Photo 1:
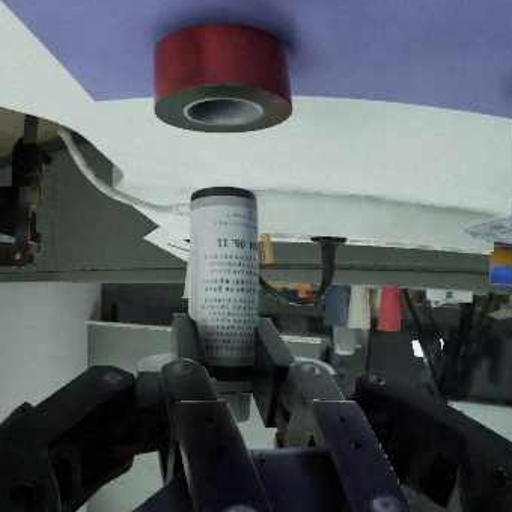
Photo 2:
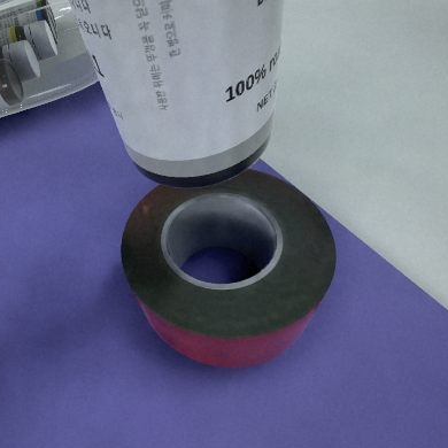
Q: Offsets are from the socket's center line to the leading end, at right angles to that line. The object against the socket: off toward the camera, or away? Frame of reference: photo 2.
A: toward the camera
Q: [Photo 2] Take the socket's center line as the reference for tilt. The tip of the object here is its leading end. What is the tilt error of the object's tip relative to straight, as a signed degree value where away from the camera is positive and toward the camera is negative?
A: +2°
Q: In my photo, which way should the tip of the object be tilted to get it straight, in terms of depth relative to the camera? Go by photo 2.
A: Toward the camera
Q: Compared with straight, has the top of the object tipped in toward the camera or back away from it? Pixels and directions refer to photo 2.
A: It has tipped 2 degrees in toward the camera.
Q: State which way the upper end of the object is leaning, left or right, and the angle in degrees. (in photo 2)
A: Left, 4 degrees
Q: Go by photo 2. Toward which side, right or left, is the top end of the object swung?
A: left
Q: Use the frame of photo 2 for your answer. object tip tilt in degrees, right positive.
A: 4
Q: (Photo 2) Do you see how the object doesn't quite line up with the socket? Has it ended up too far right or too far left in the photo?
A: It's ended up too far left.
